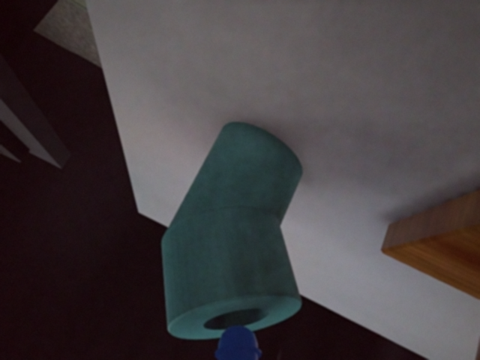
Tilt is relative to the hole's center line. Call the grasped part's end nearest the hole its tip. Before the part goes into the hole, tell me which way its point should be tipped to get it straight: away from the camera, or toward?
Toward

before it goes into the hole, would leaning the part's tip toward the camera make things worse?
no

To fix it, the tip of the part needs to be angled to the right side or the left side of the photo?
It needs to be angled to the left side.

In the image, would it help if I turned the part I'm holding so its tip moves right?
No

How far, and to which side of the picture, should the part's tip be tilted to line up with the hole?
9° to the left
